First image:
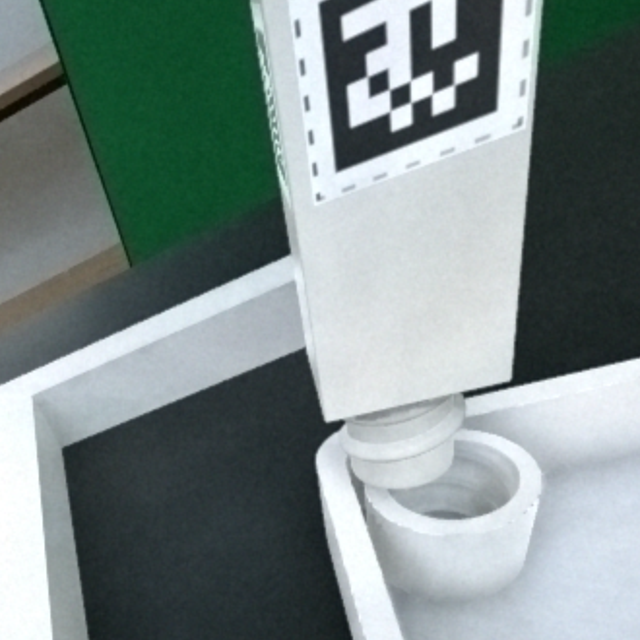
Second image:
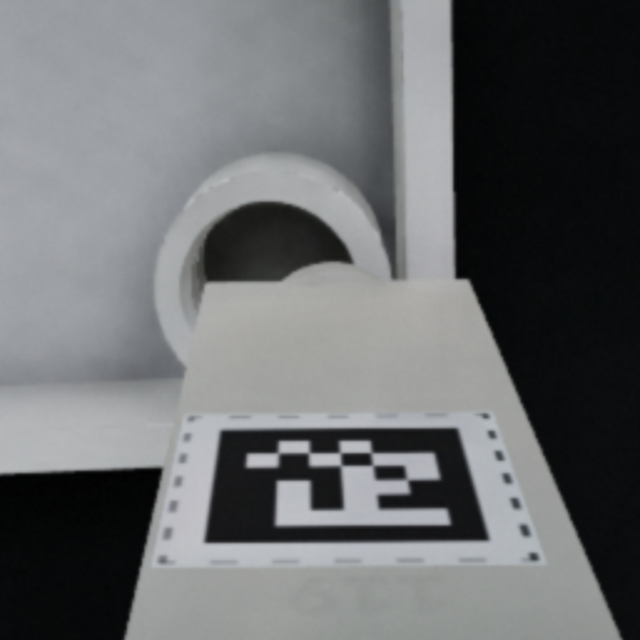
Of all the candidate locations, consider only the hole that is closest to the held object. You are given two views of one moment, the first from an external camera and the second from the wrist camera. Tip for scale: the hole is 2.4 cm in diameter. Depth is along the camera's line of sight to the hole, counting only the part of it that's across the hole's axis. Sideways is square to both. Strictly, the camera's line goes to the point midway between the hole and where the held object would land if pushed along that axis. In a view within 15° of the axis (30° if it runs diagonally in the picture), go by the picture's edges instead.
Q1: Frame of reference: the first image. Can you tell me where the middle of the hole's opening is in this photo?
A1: (449, 478)

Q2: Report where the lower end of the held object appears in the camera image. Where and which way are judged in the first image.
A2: (400, 463)

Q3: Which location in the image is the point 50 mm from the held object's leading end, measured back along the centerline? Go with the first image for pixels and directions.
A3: (387, 245)

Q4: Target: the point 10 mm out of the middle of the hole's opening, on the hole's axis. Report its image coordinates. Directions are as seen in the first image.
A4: (452, 444)

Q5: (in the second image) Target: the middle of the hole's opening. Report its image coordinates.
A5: (269, 290)

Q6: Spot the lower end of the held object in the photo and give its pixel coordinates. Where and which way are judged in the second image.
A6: (331, 331)

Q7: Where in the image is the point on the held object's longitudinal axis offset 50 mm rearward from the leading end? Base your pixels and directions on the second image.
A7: (343, 494)

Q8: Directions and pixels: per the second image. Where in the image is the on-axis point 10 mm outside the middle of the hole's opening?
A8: (266, 306)

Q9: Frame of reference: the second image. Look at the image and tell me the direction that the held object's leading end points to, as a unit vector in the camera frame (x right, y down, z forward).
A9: [0.01, -0.40, 0.91]

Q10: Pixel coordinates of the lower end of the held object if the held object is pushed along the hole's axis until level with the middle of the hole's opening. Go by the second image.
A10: (331, 327)

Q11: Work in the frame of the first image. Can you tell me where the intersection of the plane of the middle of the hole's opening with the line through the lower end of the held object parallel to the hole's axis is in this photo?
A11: (400, 469)

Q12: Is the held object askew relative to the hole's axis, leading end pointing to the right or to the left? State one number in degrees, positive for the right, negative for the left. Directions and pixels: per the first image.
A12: 2

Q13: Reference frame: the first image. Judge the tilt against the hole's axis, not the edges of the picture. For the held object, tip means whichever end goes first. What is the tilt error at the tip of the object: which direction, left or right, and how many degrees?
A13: Right, 2°

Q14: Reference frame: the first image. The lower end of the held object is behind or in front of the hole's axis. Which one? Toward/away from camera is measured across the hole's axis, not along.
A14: behind

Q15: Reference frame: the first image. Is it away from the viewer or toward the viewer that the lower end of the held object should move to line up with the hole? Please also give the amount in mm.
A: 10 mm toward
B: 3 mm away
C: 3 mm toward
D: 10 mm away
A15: C

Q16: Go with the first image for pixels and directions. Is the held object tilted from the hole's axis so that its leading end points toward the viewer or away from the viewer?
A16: toward

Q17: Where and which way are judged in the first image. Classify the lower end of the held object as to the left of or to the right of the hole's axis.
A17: left

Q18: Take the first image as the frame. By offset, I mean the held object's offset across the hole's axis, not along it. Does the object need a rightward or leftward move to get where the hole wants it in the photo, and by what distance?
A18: Rightward, 10 mm
